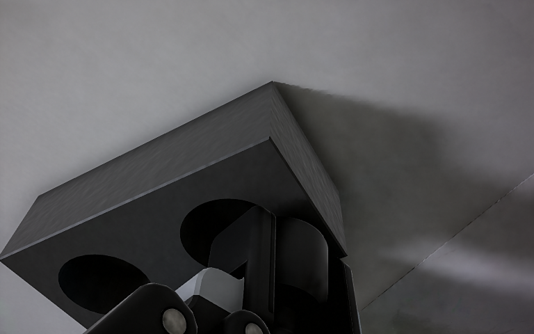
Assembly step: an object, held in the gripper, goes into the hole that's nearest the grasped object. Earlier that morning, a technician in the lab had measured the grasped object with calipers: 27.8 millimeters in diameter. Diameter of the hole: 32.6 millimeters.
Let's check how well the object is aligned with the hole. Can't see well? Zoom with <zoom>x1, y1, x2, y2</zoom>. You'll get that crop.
<zoom>110, 4, 440, 334</zoom>
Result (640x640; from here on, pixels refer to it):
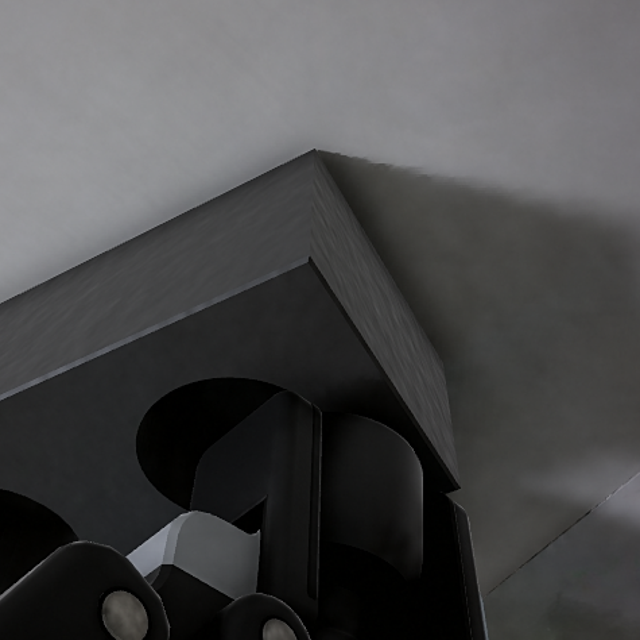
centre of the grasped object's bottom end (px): (334, 468)
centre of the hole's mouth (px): (236, 454)
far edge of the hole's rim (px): (235, 521)
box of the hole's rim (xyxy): [136, 377, 337, 521]
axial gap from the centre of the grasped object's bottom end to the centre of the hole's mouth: 0.0028 m
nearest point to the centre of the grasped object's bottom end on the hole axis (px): (235, 467)
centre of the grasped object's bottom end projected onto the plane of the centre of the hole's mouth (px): (334, 455)
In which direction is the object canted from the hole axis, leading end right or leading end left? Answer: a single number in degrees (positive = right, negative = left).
4
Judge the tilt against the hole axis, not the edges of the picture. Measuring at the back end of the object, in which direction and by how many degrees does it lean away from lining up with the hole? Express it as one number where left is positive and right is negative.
+4°
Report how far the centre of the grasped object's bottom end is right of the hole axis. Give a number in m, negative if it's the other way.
0.0157
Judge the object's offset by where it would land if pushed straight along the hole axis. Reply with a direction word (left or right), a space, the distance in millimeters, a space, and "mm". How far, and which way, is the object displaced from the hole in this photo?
right 15.7 mm
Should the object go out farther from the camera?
Yes
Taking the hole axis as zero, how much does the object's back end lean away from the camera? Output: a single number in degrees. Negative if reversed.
5
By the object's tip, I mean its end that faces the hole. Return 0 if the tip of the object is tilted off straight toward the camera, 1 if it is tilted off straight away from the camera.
0
